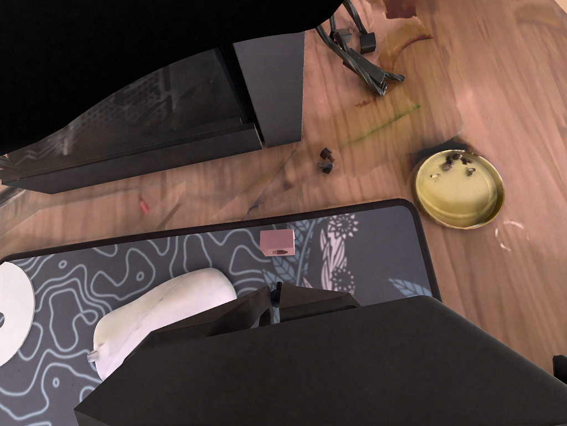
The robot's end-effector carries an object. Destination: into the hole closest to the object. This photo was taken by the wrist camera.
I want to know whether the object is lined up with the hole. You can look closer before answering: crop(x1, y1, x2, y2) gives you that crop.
crop(220, 240, 320, 340)
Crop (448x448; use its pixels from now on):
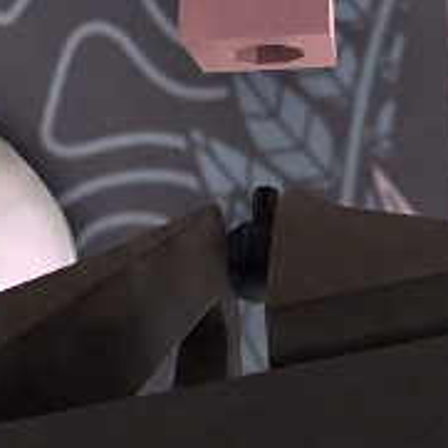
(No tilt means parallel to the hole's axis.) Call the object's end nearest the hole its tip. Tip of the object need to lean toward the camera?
Yes
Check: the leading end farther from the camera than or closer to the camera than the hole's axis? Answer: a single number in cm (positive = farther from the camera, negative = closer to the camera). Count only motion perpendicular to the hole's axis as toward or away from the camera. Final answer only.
0.78
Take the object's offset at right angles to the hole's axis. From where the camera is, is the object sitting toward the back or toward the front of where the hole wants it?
back
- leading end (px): [266, 192]
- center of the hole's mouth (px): [267, 54]
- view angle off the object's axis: 60°
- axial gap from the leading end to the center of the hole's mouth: 1.85 cm
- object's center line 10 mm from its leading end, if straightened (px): [267, 267]
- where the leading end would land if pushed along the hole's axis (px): [264, 67]
